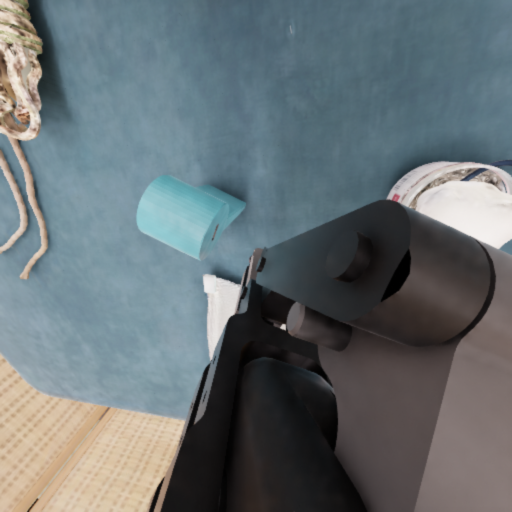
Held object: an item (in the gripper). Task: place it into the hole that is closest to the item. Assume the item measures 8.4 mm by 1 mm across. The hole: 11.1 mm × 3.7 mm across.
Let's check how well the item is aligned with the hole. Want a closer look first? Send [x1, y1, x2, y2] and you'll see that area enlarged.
[170, 180, 270, 280]
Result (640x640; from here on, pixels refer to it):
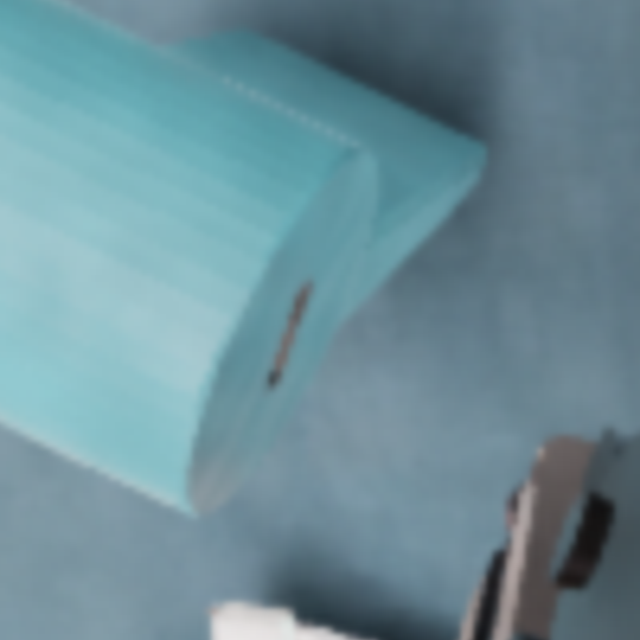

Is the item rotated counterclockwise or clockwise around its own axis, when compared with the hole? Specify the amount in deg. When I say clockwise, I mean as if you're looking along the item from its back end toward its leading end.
Hard to tell from this view: probably between 25° clockwise and 9° counterclockwise. A closer look or another angle would help.

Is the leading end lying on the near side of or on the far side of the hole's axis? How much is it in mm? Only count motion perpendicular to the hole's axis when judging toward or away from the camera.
Can't tell exactly from this view: somewhere between 8 mm to the near side and 4 mm to the far side. I'd look again from closer, or from another side.

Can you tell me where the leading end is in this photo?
(509, 498)

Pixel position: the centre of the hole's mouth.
(288, 337)

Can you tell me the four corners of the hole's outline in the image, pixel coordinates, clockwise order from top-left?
(298, 292), (313, 280), (279, 379), (264, 393)

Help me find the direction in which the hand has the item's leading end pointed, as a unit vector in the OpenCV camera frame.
[-0.90, -0.43, 0.02]

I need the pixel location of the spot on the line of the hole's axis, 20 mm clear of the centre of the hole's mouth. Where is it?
(481, 431)

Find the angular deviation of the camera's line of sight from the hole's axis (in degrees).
77

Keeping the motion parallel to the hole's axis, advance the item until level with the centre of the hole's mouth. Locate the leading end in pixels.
(267, 380)

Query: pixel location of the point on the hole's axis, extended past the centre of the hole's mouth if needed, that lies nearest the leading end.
(531, 455)
